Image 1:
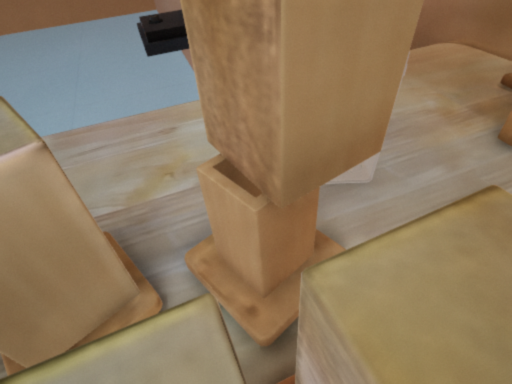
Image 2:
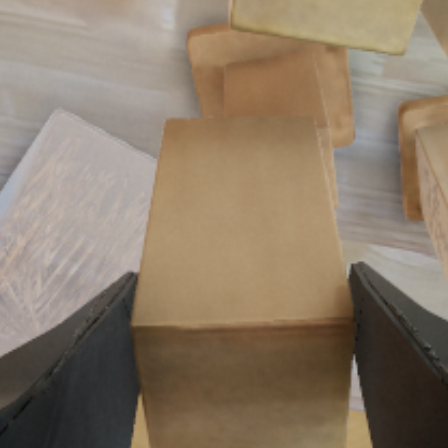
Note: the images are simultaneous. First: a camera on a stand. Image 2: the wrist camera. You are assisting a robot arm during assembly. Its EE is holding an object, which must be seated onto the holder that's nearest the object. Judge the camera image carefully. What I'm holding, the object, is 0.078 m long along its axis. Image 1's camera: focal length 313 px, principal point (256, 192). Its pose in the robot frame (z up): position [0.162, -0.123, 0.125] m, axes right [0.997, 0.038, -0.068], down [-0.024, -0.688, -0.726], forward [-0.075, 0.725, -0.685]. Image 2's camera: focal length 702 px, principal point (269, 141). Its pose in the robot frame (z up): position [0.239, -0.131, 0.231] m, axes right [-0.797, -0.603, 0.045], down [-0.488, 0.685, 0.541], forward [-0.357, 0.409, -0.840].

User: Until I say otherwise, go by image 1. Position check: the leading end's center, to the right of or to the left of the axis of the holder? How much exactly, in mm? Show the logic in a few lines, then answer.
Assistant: Leading end at (290, 145), holder at (258, 164)
Gap along the axis ≈ 3.2 mm
Pushed straight on, it lands at (290, 153)
Its miss has a component of 32.7 px right
Scale that way ≈ 2.91 px/mm
Offset = 32.7 / 2.91 = 11.2 mm
Answer: right, 11.2 mm
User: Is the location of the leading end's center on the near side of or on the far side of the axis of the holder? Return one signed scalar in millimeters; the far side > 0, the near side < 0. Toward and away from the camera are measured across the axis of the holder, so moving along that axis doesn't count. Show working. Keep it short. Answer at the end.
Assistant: Image 1: leading end at (290, 145), holder at (258, 164)
Image 2: leading end at (242, 178), holder at (283, 177)
Let g be the gap along the axis, d the offset away from image 1's camera, and s the offset to the right in image 1
s ≈ 11.2 mm
In image 1 it looks 5.5 mm out along the axis: 0.78 g + 0.62 d - 0.04 s = 5.5
In image 2 it looks -12.1 mm across the axis (right is positive): -0.67 d - 0.75 s = -12.1
Solving: g = 3.2 mm, d = 5.5 mm
Answer: +5.5
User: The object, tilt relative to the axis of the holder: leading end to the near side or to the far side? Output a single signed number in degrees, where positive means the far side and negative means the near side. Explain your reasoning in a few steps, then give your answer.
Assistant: If it were straight, the object would be seen about 55° from end-on
It's seen about 54° from end-on
Its tail end leans 55 - 54 = 1° to the near side, so its leading end points to the far side
Answer: +1
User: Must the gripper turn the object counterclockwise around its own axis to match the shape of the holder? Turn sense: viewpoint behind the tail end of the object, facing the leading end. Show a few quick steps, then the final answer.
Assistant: Across its leading end, its midline runs from (239, 171) to (334, 123)
Matched to the holder, that would run from (244, 175) to (328, 120)
So it's rolled about 8° clockwise
Answer: yes
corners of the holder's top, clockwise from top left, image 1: (193, 167), (260, 129), (324, 162), (254, 212)
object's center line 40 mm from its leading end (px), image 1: (293, 17)
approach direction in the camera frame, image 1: [0.07, 0.73, 0.68]
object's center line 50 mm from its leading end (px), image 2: (245, 298)
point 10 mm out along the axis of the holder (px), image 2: (285, 197)
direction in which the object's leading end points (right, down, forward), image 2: [-0.05, -0.52, 0.85]
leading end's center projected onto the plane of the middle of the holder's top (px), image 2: (242, 172)
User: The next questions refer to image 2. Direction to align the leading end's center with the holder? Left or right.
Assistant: right
